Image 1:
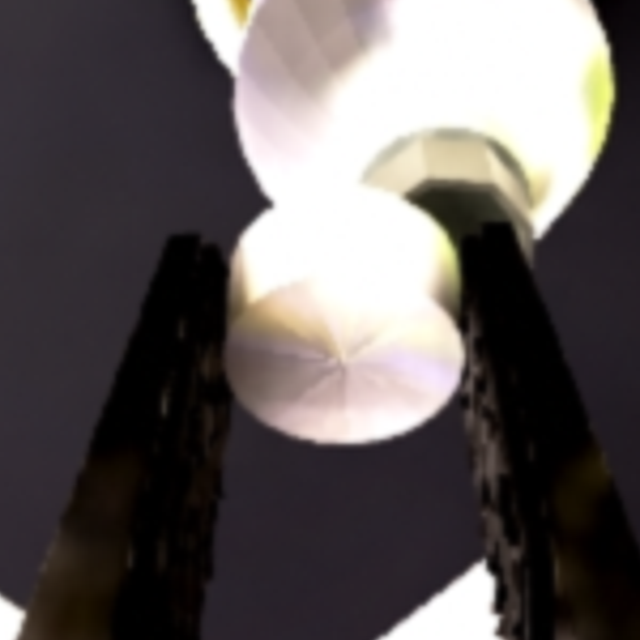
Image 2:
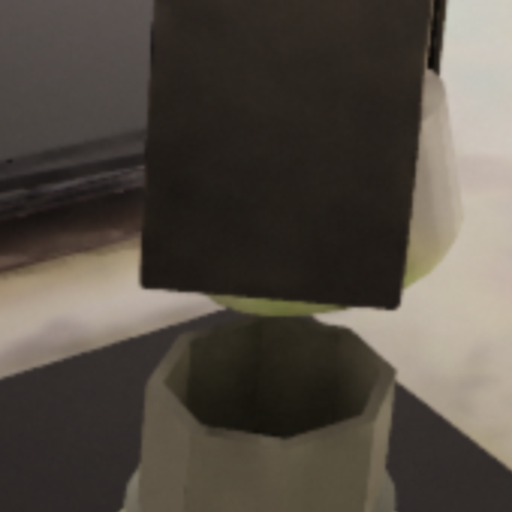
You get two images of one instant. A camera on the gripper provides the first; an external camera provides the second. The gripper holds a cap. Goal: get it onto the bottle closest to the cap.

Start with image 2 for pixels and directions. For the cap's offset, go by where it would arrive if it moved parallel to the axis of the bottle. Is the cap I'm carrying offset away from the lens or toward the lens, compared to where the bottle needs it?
It's offset away from the lens.

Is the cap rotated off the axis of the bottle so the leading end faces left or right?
Right

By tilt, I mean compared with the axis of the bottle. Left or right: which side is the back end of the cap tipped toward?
Left

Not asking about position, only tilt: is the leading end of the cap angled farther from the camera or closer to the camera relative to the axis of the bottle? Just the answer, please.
Closer

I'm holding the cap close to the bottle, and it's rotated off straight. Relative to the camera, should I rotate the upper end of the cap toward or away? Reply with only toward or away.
toward

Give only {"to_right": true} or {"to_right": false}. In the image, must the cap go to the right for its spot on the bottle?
{"to_right": false}

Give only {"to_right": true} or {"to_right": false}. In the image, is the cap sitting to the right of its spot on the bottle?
{"to_right": true}
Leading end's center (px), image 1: (345, 265)
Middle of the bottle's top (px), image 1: (451, 253)
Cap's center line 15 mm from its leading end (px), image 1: (344, 353)
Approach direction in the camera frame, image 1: [-0.03, -0.34, 0.94]
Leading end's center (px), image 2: (325, 252)
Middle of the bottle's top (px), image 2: (275, 377)
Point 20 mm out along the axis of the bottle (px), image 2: (294, 187)
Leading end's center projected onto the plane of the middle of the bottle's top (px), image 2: (320, 304)
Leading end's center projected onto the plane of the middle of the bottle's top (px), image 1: (344, 242)

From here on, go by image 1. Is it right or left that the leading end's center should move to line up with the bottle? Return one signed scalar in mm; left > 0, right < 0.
-14.1

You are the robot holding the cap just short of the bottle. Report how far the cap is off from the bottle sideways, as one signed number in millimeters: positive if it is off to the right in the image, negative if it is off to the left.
-14.1 mm
